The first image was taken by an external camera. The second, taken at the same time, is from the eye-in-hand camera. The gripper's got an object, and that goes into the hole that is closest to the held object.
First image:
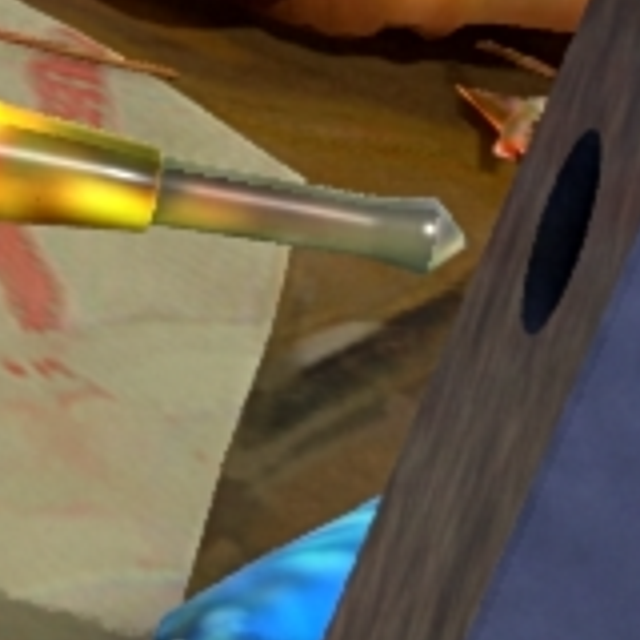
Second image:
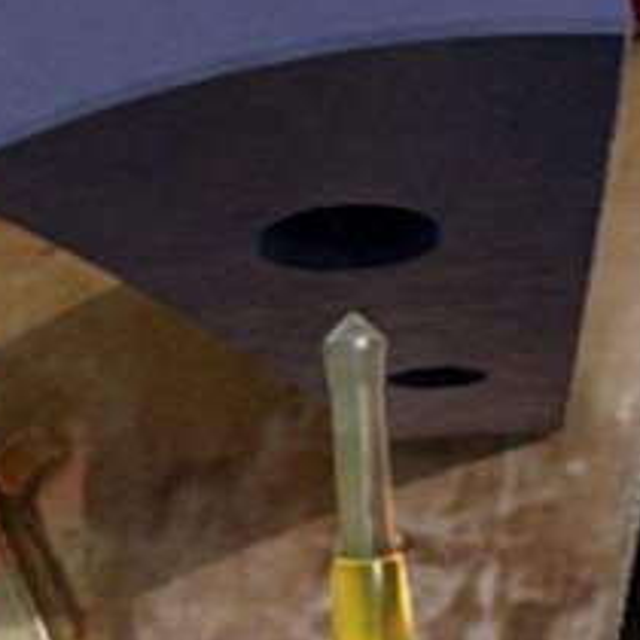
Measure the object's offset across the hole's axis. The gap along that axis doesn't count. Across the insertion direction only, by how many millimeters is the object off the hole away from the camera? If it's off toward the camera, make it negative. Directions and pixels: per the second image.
+2.8 mm
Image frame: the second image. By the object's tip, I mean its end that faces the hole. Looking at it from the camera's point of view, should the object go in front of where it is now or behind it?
front
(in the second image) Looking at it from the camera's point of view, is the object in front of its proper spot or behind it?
behind
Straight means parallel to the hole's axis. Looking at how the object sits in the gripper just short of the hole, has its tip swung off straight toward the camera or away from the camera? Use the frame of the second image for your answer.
Its tip has swung 9° toward the camera.
